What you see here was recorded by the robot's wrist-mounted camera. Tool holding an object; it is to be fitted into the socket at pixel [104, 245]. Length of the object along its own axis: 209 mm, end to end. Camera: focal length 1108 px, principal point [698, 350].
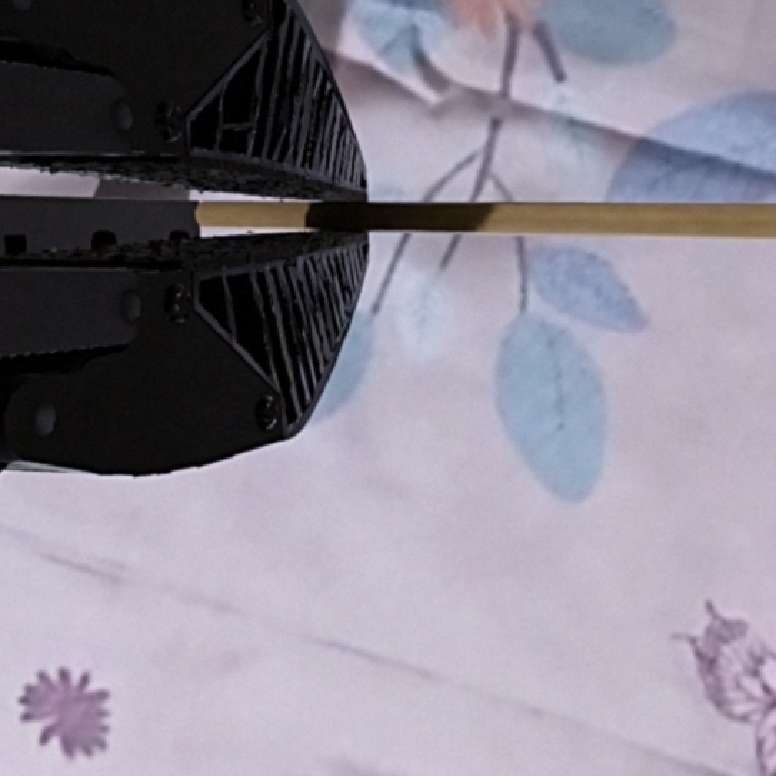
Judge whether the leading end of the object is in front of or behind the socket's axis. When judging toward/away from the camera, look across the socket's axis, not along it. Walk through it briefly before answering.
Leading end at [202, 214], socket at [104, 245]
Gap along the axis ≈ 30.9 mm
Pushed straight in, it lands at [75, 212]
Its miss has a component of 28.1 px toward the viewer
Scale that way ≈ 4.3 px/mm
Offset = 28.1 / 4.3 = 6.5 mm
Answer: In front
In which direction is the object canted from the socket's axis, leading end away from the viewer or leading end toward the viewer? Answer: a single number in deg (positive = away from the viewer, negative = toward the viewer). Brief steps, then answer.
If it were straight, the object would be seen about 47° from end-on
It's seen about 50° from end-on
Its back end leans 50 - 47 = 3° away from the viewer, so its leading end points toward the viewer
Answer: -3
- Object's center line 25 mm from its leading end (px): [319, 216]
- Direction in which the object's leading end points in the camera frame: [-0.96, -0.04, 0.27]
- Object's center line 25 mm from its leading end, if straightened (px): [314, 216]
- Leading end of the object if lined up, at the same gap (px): [228, 248]
